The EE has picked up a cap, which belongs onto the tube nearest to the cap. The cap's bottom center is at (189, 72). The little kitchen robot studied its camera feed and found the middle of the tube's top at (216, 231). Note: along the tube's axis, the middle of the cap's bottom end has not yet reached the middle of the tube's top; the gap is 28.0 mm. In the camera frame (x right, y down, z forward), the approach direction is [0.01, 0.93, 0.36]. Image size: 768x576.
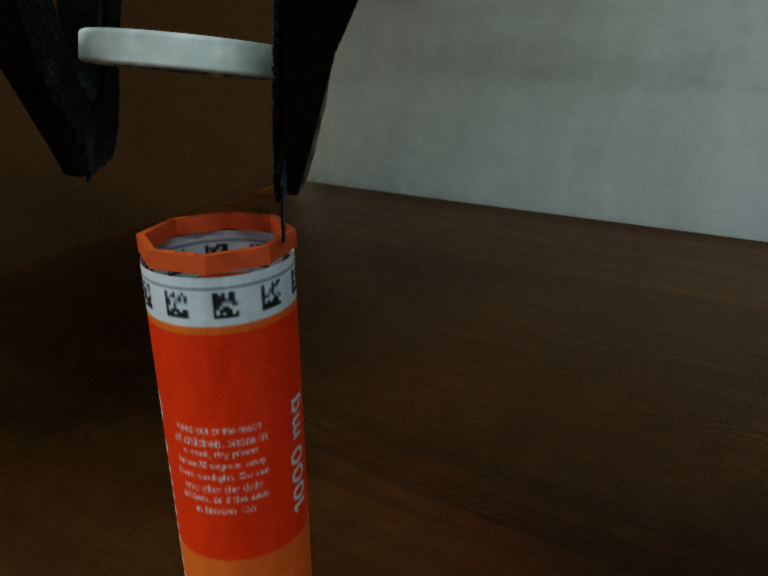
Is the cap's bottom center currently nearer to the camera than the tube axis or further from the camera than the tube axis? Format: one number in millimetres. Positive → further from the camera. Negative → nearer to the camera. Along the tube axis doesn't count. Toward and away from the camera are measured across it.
-1.2

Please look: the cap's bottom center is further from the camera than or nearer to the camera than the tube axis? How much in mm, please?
1.2 mm nearer

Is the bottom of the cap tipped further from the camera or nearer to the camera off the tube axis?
nearer

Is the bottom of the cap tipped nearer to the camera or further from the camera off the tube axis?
nearer

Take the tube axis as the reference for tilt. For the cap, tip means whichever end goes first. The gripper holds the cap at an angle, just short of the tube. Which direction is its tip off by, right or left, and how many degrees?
Left, 7 degrees
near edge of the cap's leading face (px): (190, 70)
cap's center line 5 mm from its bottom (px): (190, 40)
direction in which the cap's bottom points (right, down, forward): [-0.09, 0.96, 0.25]
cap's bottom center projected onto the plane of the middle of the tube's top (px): (206, 234)
